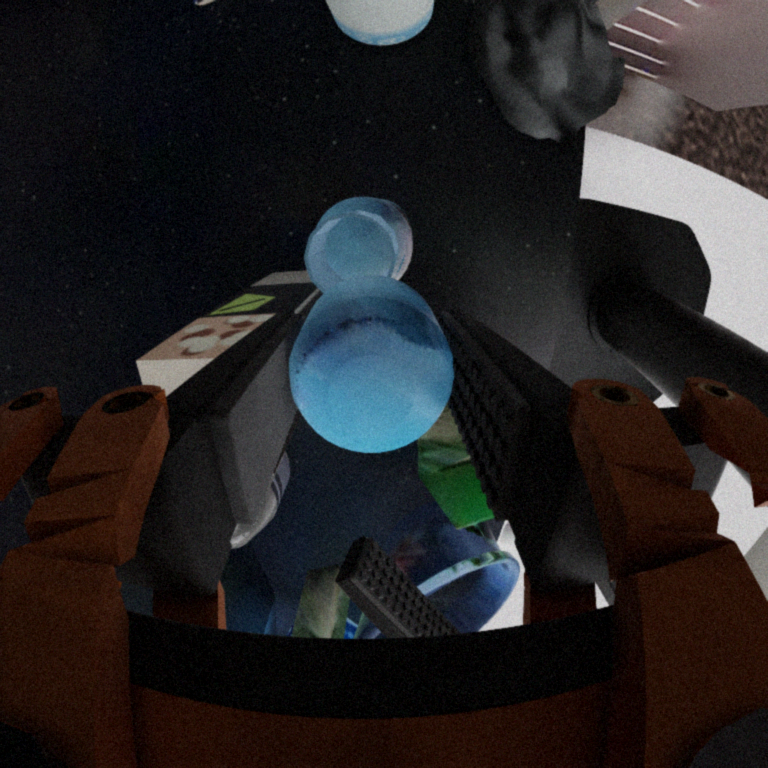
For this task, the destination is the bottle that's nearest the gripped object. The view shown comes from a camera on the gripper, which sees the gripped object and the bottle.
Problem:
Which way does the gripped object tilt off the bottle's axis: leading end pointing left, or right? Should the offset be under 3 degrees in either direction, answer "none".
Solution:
left
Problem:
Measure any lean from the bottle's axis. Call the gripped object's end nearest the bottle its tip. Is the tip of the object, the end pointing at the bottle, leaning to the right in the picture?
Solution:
No
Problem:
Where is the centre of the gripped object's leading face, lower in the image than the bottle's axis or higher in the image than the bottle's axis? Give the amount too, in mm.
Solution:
lower, 19.3 mm
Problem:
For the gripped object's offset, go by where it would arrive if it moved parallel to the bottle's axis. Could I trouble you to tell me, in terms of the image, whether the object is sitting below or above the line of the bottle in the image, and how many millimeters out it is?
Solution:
Below, 19.3 mm
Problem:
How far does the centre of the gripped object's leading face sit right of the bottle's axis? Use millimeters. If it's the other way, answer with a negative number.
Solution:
10.6
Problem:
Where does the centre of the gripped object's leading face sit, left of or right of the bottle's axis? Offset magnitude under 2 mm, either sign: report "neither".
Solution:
right
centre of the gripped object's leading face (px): x=371, y=342
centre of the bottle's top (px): x=349, y=258
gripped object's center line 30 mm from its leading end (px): x=371, y=390
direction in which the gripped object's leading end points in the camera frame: [-0.03, -0.44, 0.90]
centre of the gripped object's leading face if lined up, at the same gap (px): x=331, y=275
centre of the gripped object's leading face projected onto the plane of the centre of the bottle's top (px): x=379, y=310
